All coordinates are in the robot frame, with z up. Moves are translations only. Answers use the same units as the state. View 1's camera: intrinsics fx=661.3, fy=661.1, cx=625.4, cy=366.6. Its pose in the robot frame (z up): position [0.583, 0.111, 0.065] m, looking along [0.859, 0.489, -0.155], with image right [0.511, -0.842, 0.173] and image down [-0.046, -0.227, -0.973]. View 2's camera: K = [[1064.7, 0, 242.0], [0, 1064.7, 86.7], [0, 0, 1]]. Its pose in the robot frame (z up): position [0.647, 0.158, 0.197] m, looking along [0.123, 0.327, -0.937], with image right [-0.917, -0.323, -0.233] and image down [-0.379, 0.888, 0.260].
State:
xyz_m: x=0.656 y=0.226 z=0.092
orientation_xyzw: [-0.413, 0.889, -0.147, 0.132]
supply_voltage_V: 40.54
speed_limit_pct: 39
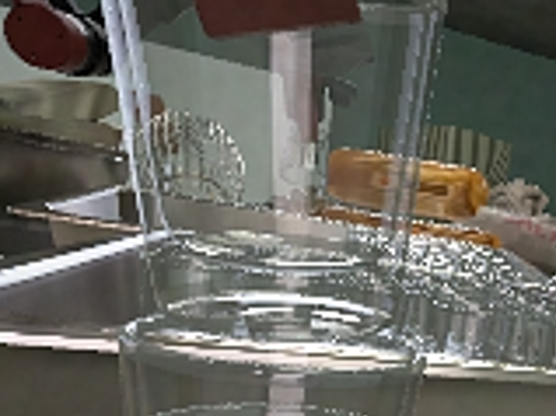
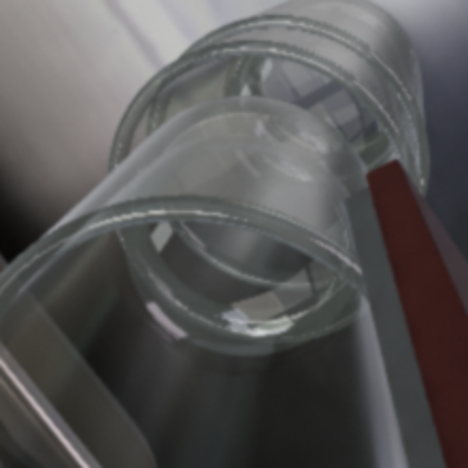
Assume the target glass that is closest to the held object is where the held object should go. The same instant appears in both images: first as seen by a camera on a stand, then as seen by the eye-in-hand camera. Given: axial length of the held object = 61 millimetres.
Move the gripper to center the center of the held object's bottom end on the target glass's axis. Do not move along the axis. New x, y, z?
x=0.656 y=0.225 z=0.092
